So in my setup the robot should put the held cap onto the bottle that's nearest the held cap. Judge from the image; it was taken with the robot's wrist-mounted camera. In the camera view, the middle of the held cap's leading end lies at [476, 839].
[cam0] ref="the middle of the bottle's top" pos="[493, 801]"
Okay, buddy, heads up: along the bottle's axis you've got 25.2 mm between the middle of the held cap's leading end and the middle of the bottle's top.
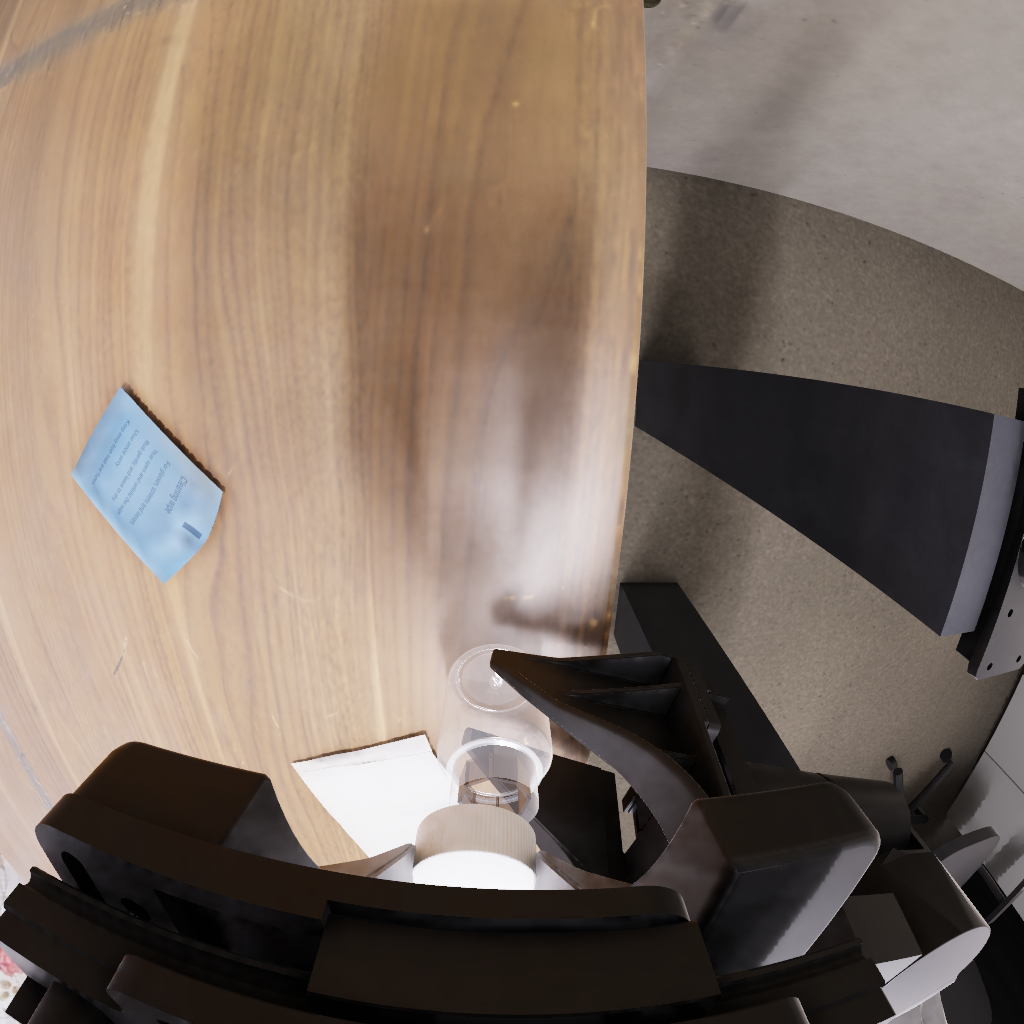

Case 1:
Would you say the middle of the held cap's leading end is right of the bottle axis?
No
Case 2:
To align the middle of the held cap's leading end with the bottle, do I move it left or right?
Right
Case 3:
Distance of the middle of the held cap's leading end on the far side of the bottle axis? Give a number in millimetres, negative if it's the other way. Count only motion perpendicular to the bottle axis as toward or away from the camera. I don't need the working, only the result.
-9.1
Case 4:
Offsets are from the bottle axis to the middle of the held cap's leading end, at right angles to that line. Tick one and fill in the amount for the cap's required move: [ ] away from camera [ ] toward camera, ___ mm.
Away from camera, 9.1 mm
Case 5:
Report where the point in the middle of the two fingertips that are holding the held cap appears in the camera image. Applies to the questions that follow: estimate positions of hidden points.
[471, 859]
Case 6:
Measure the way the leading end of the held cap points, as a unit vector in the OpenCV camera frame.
[-0.01, -0.29, 0.96]
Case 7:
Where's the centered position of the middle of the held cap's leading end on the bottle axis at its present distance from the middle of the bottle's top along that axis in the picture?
[492, 856]
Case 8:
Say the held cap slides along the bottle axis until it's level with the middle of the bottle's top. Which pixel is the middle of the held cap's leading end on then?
[479, 784]
